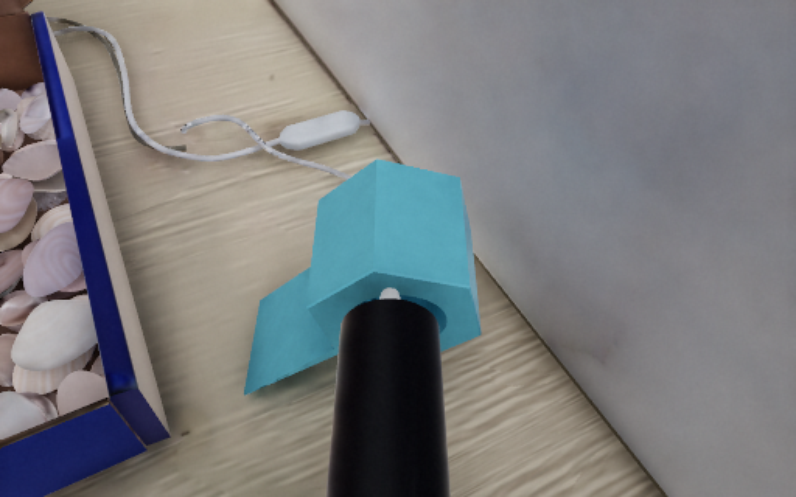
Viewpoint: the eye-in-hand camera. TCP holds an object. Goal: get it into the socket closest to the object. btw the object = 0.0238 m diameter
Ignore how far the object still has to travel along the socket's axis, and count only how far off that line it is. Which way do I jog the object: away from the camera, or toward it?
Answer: away
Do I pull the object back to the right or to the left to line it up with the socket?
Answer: right
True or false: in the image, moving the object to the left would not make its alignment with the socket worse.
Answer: False
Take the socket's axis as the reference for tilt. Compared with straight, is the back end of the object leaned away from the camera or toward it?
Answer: Toward the camera
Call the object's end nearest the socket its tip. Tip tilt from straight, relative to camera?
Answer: 8.1° away from the camera.
